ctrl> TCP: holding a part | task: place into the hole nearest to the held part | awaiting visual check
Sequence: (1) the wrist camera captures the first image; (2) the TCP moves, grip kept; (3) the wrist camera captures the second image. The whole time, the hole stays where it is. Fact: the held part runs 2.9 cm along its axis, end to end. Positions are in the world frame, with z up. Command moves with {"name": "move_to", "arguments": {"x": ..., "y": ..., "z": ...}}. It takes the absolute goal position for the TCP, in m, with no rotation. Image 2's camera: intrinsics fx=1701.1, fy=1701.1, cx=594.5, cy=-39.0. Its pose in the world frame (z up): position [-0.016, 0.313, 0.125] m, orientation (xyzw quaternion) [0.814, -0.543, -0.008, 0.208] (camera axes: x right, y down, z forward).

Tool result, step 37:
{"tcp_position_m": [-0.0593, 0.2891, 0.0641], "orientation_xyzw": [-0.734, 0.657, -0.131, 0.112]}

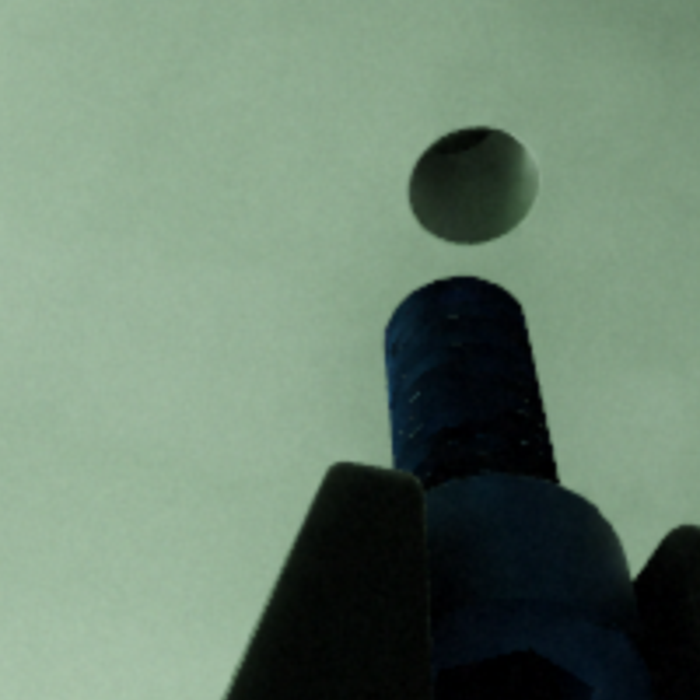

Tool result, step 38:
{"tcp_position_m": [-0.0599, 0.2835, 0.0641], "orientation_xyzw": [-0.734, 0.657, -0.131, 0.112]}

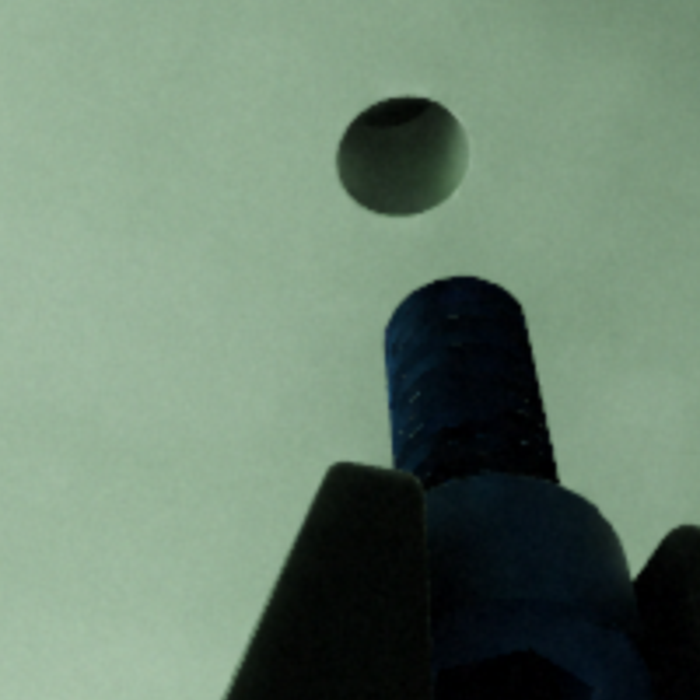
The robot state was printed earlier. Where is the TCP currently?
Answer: [-0.0599, 0.2835, 0.0641]

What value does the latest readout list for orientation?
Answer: [-0.734, 0.657, -0.131, 0.112]

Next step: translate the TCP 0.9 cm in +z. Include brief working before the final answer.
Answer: Now at [-0.0599, 0.2835, 0.0641]
Move by [0.0000, 0.0000, 0.0090]
x: -0.0599 + 0.0000 = -0.0599
y: 0.2835 + 0.0000 = 0.2835
z: 0.0641 + 0.0090 = 0.0731
Answer: {"name": "move_to", "arguments": {"x": -0.0599, "y": 0.2835, "z": 0.0731}}

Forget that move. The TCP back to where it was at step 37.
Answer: {"name": "move_to", "arguments": {"x": -0.0593, "y": 0.2891, "z": 0.0641}}
